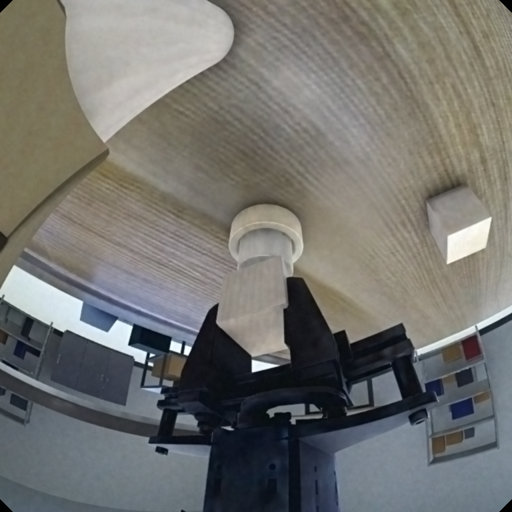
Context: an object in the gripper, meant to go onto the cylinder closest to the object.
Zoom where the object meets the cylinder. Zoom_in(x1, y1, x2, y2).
zoom_in(190, 220, 340, 370)
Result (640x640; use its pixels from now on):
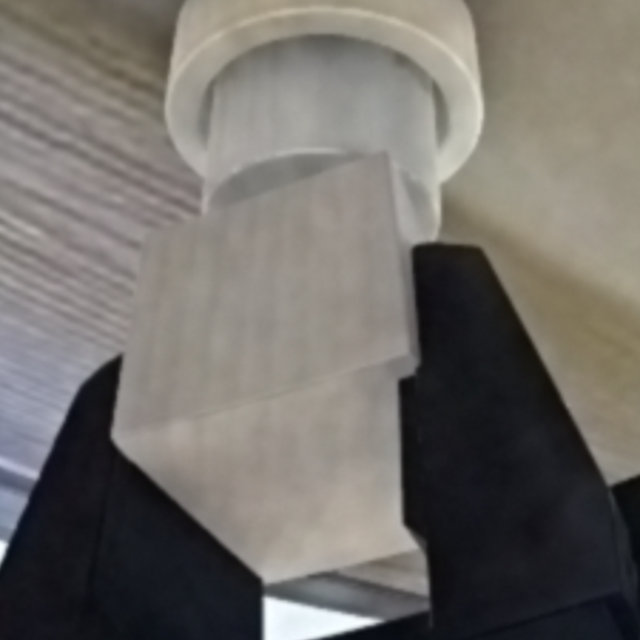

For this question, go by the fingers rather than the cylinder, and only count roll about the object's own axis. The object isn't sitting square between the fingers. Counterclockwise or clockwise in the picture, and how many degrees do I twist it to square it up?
Counterclockwise, 5°

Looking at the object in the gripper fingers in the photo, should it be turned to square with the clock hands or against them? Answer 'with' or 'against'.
against

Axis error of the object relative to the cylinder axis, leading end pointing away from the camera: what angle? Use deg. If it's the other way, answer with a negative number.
+15

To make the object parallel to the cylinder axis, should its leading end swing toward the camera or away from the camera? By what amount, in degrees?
toward, 15°

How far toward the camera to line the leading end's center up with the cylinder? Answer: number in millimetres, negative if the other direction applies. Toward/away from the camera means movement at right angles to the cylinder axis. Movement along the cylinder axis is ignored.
-0.5

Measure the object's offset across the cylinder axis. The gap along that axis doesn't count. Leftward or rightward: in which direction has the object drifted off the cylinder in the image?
Leftward

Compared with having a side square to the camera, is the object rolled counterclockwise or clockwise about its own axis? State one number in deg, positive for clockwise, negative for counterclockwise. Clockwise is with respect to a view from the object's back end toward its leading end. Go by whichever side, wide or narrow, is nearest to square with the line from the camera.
-22

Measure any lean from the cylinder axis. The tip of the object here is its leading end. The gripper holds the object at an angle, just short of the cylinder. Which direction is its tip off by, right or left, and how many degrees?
Left, 2 degrees

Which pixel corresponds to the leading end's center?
(313, 283)

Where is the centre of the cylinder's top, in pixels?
(320, 227)

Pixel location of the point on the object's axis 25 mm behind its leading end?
(317, 454)

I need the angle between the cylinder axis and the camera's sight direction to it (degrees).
55°

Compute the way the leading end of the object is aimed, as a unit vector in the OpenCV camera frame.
[0.01, -0.58, 0.81]

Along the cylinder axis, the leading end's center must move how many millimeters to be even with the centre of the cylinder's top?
8.5 mm

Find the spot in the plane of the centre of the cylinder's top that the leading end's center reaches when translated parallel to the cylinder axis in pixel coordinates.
(314, 224)
